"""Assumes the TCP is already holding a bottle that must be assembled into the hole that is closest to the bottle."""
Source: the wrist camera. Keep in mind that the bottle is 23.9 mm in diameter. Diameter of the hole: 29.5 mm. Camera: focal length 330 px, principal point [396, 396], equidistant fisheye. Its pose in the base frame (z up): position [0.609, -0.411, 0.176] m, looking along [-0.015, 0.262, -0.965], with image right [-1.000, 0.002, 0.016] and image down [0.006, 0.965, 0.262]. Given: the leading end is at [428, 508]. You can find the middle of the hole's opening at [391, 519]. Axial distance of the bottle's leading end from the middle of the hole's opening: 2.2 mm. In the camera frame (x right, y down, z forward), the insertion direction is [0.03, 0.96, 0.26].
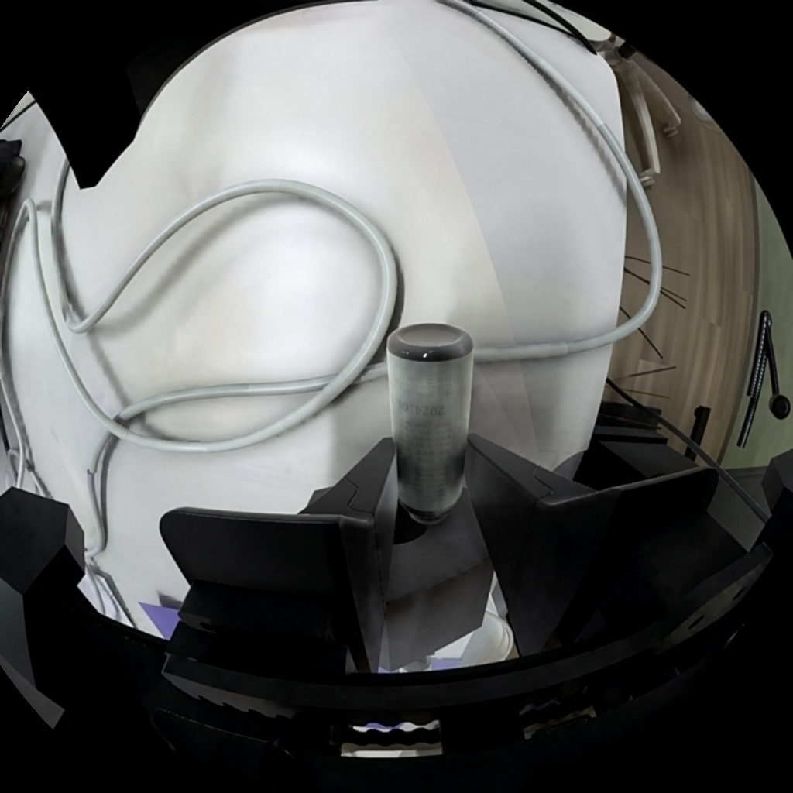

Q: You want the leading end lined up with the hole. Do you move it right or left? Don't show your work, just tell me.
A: left
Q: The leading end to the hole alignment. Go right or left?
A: left
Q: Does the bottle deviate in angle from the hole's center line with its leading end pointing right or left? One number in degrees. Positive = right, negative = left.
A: +1
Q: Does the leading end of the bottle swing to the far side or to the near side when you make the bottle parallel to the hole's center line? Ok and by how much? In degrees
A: near side, 15 degrees
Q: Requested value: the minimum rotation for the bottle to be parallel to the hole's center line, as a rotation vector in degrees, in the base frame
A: [15, 0, -2]
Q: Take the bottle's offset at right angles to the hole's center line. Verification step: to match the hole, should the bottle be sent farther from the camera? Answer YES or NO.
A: NO
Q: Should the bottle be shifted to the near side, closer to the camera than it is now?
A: Yes
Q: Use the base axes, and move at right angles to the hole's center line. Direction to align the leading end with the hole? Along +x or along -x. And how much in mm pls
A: +x, 14 mm
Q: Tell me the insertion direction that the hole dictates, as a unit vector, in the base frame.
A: [-0.02, 1.00, 0.00]
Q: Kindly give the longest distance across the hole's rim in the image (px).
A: 77 px
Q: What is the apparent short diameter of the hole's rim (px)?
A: 45 px
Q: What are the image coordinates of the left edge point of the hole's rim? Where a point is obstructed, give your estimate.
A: [353, 519]
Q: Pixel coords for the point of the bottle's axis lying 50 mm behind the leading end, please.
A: [430, 397]
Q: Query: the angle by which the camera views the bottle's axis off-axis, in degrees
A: 40 degrees
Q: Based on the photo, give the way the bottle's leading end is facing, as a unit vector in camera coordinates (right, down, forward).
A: [0.05, 0.86, 0.51]
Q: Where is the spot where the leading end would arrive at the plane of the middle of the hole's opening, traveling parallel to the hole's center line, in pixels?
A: [428, 512]
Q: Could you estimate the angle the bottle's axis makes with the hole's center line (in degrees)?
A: 15 degrees
